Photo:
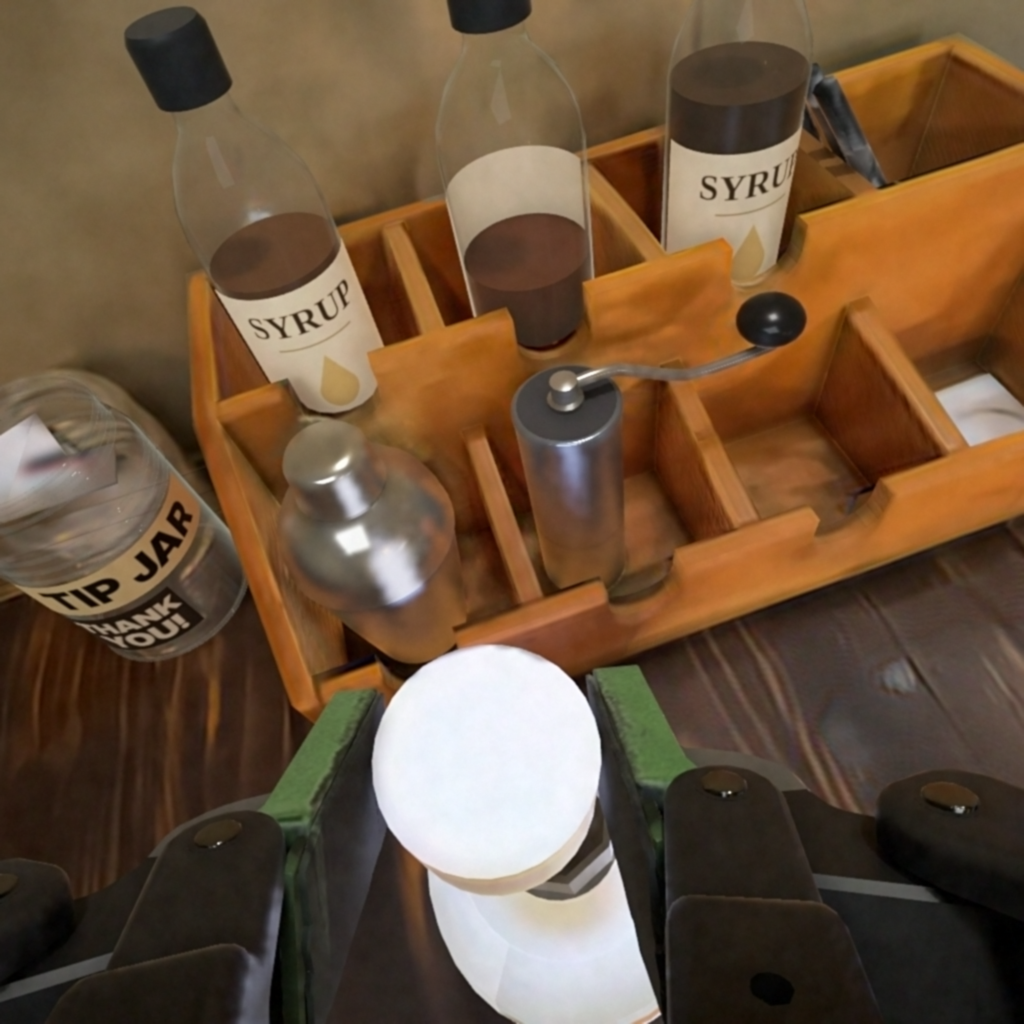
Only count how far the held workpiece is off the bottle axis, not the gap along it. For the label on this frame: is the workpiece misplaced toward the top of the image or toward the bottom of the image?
Bottom

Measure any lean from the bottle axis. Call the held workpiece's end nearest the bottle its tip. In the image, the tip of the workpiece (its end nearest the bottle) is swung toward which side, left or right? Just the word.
left

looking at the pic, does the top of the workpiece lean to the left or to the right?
right

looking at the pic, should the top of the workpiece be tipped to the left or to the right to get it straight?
left

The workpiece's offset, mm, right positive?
-5.3 mm

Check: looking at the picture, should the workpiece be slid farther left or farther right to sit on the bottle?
Farther right
